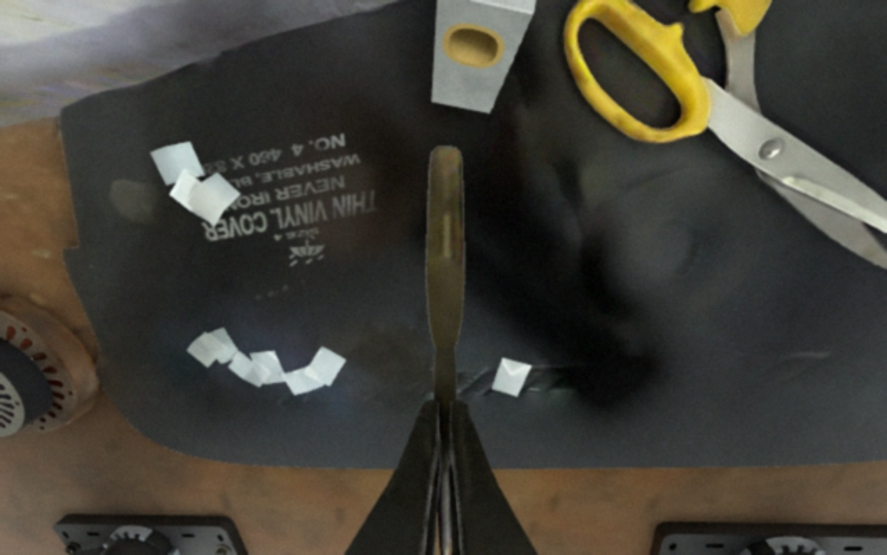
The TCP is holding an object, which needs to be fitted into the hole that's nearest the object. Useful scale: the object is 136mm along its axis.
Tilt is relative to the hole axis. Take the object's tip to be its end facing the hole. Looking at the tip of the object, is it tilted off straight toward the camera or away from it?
Away
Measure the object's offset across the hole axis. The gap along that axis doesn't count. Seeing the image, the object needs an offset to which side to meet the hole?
The right
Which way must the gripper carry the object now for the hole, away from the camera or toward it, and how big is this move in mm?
Toward the camera, 11.6 mm.
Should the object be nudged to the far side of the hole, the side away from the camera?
No
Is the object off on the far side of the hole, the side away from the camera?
Yes
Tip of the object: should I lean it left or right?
Right.
